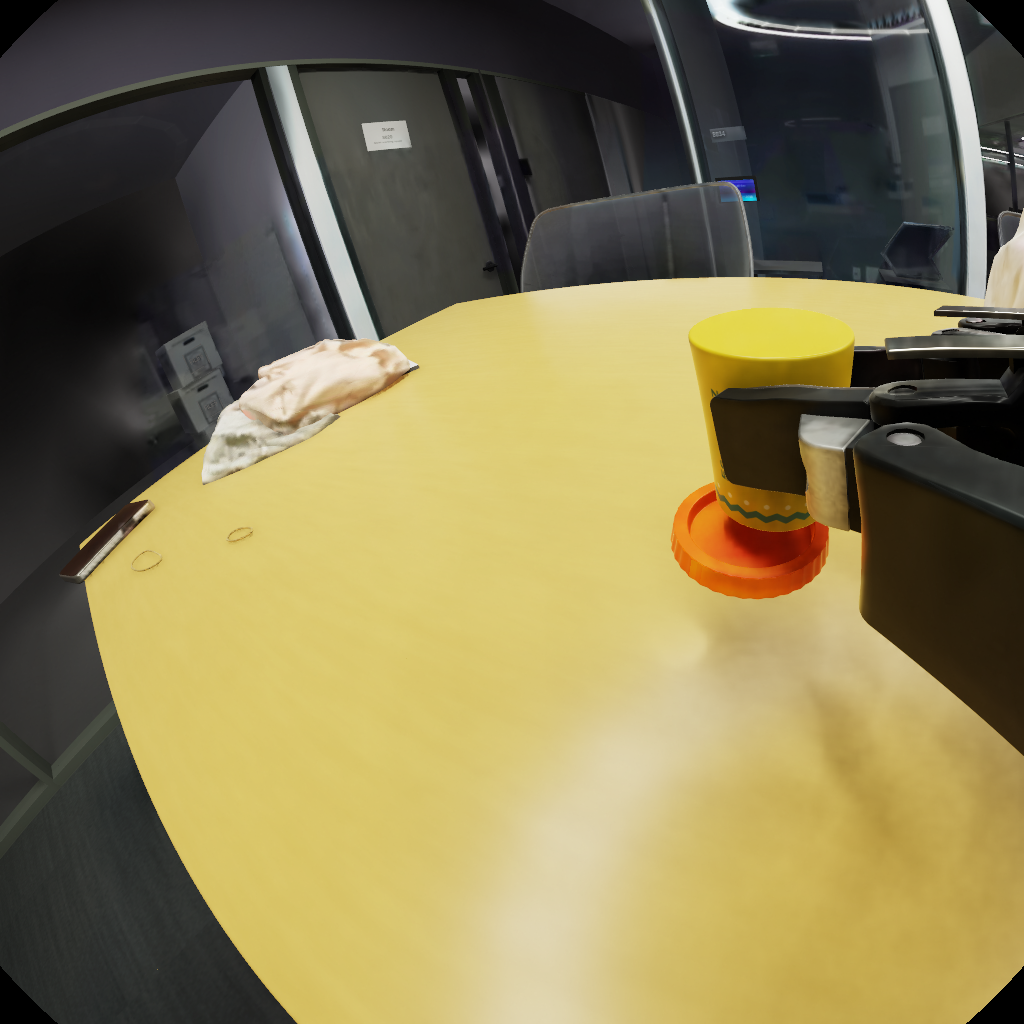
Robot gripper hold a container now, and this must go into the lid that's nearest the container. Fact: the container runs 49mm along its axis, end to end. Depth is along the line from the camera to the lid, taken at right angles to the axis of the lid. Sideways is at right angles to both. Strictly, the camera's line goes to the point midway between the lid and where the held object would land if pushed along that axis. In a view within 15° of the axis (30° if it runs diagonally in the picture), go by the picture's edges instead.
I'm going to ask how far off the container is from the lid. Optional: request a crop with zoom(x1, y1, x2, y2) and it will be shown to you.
zoom(600, 280, 930, 610)
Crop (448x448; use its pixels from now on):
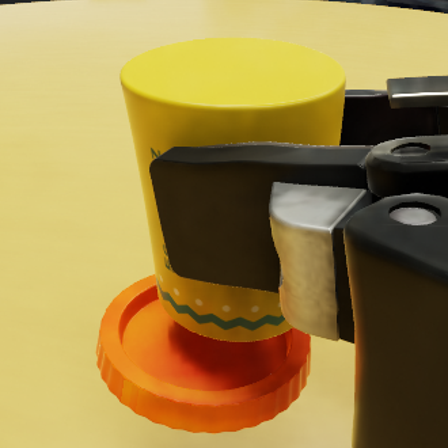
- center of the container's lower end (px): (234, 290)
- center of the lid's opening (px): (205, 327)
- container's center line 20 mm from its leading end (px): (237, 207)
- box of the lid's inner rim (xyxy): [118, 276, 291, 389]
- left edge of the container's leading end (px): (157, 286)
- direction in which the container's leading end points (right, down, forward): [0.28, 0.79, 0.55]
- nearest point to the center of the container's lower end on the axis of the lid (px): (207, 298)
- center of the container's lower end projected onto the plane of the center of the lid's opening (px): (232, 318)
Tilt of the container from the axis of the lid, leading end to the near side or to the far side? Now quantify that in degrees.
1° to the far side
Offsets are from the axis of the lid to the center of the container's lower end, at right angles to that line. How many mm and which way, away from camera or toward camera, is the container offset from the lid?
3.8 mm away from the camera.
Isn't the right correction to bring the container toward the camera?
Yes
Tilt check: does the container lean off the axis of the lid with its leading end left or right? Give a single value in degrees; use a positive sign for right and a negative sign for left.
1
